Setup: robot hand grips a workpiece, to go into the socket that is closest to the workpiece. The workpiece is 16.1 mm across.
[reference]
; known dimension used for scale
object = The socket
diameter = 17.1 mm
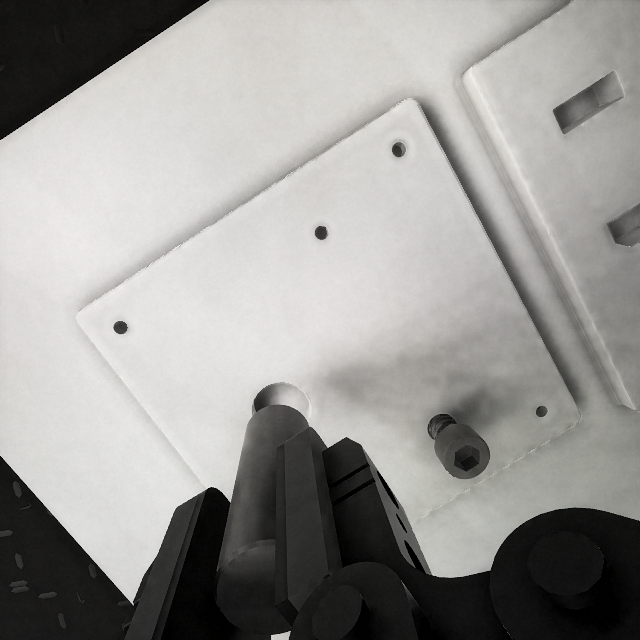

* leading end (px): (278, 433)
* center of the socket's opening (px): (281, 410)
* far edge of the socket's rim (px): (281, 437)
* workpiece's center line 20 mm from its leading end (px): (275, 478)
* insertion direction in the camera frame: [-0.08, -0.19, 0.98]
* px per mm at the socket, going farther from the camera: 3.2
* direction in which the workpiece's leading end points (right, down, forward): [-0.07, -0.21, 0.98]
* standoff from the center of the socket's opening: 20.5 mm
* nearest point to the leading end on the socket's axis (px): (281, 442)
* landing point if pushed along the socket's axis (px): (278, 403)
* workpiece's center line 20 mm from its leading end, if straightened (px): (276, 476)

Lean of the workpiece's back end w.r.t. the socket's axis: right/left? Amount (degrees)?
1 deg left

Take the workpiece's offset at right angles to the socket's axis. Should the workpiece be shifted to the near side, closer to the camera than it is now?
No

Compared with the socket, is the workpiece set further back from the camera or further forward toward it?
Further forward

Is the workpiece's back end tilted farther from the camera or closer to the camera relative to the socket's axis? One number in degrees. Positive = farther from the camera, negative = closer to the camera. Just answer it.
1
